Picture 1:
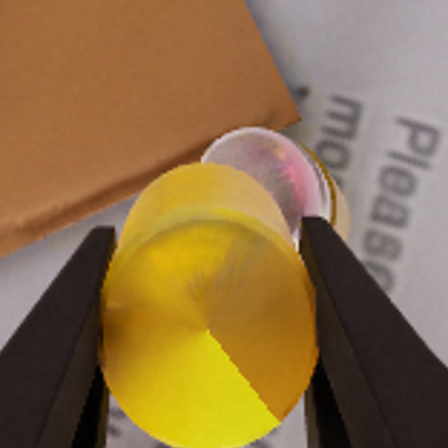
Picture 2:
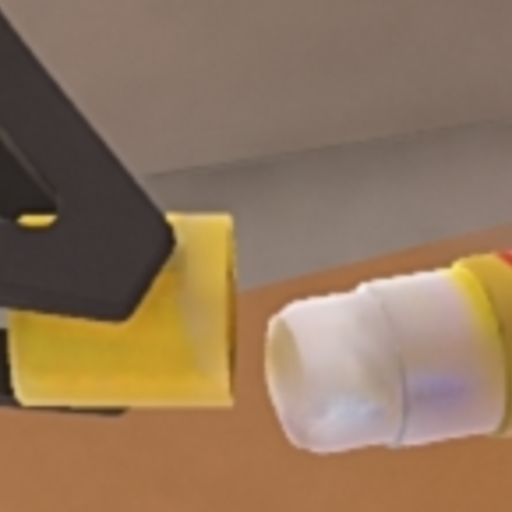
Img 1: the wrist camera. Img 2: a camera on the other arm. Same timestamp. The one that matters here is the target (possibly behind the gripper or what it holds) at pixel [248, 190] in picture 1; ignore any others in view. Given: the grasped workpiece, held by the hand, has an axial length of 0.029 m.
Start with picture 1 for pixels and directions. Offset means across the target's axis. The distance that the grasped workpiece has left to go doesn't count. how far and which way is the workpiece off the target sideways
6.0 mm left

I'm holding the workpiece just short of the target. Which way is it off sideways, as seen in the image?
Left.

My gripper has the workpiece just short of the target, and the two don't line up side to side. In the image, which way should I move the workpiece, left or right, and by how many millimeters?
Right, 6.0 mm

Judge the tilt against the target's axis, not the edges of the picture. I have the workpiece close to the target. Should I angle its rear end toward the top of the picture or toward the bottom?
Top

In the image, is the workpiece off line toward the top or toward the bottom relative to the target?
Toward the bottom

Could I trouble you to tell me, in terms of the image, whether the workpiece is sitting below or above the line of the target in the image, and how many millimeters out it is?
Below, 8.9 mm

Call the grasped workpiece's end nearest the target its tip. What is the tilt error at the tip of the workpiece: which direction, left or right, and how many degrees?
Left, 12°
